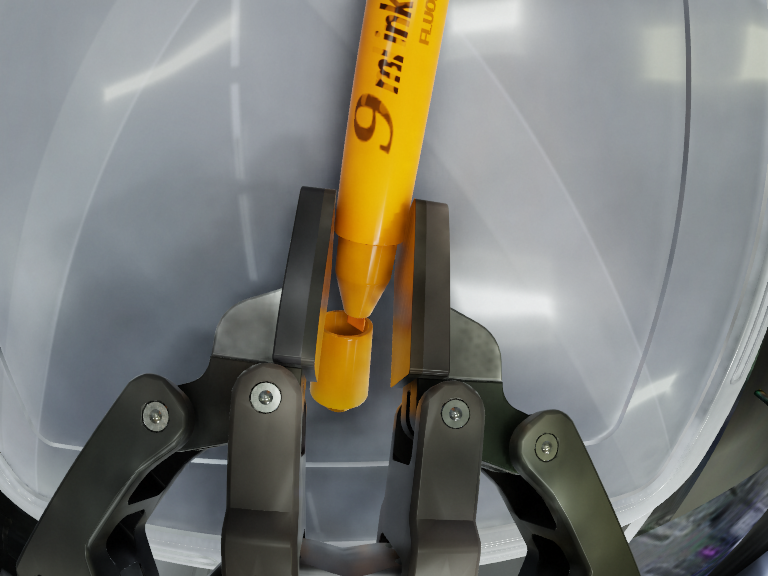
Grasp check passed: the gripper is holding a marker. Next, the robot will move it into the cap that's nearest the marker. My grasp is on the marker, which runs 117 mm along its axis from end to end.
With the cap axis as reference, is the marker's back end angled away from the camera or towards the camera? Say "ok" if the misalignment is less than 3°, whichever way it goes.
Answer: ok

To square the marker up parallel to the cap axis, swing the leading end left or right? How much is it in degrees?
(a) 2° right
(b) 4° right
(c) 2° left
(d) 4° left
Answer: a

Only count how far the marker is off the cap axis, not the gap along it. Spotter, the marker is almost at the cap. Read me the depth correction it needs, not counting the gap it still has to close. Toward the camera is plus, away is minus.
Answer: -6.5 mm

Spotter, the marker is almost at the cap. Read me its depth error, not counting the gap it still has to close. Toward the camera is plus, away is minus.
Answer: +6.5 mm

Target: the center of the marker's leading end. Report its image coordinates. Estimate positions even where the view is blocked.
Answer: [357, 329]

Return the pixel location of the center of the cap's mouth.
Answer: [344, 323]

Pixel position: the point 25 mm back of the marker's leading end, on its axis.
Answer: [370, 239]

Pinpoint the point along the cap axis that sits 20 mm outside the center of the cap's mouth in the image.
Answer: [351, 256]

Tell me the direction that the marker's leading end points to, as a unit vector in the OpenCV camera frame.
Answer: [-0.16, 0.90, 0.40]

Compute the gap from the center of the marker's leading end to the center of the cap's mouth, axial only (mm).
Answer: 2.2

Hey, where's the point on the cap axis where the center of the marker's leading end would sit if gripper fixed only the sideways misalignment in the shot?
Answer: [345, 316]

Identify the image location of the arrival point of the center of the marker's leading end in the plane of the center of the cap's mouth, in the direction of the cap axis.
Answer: [356, 336]

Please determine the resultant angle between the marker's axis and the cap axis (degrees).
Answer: 2
